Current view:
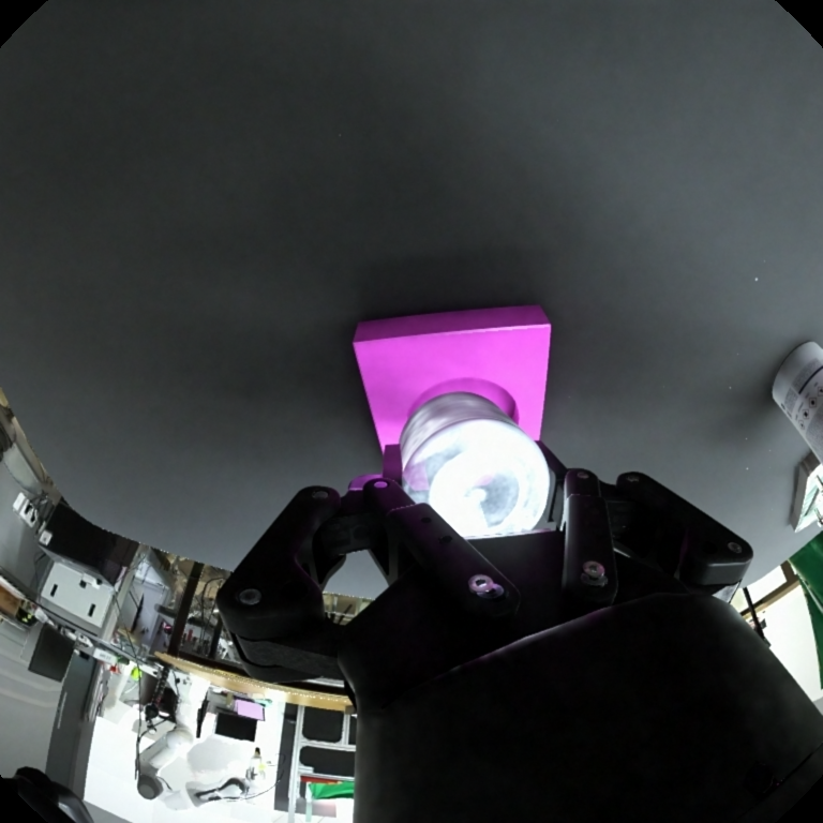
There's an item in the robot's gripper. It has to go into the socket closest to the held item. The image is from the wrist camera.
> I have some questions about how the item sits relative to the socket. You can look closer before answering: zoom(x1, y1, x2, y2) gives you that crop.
zoom(280, 280, 620, 620)
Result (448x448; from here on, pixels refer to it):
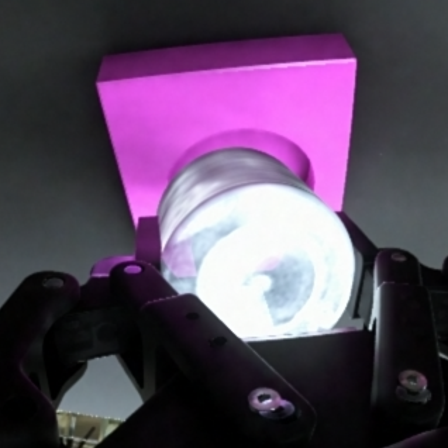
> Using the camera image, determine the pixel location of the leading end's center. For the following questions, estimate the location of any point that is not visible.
(229, 229)
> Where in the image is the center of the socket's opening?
(236, 193)
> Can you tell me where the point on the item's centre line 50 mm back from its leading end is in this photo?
(255, 290)
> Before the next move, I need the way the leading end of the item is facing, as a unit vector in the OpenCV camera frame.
[-0.04, -0.24, 0.97]
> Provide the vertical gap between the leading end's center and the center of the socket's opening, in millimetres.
21.9 mm
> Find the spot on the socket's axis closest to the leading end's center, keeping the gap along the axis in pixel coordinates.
(240, 233)
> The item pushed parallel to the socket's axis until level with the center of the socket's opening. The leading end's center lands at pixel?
(226, 189)
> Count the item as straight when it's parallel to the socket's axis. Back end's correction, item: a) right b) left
b
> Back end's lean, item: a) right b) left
a
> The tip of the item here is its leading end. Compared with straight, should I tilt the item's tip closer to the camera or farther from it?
Closer to the camera.
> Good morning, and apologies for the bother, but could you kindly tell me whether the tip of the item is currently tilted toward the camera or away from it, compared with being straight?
Away
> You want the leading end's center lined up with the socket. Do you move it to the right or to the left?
Right
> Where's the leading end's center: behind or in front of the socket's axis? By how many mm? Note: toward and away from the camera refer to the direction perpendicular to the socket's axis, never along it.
In front, 2.7 mm
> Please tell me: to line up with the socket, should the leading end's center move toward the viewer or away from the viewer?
Away
